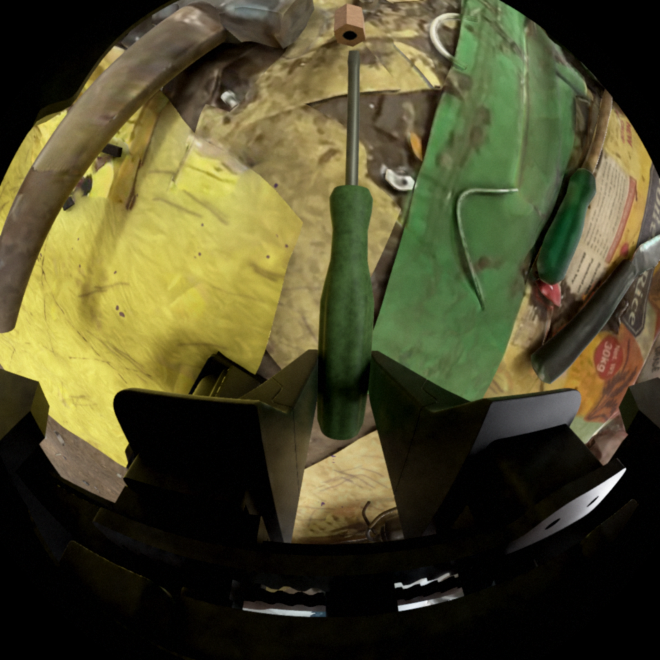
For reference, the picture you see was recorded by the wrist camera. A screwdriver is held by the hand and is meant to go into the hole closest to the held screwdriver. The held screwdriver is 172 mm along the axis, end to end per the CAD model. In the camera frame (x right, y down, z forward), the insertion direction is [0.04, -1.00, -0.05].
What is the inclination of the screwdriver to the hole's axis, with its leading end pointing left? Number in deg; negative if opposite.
-1

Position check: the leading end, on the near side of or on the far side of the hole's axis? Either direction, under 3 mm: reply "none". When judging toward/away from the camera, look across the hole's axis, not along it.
Near side

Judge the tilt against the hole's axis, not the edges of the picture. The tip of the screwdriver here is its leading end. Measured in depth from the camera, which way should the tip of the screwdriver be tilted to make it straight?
Away from the camera

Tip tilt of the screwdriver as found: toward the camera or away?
As found, the tip is tilted 11° toward the camera.

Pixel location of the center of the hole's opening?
(349, 35)

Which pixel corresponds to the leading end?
(353, 50)

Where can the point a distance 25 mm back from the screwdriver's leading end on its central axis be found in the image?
(353, 88)

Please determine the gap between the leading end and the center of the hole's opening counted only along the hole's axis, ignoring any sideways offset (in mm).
22.5 mm

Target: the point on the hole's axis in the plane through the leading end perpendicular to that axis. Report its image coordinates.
(349, 56)

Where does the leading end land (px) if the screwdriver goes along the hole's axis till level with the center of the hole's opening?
(353, 30)
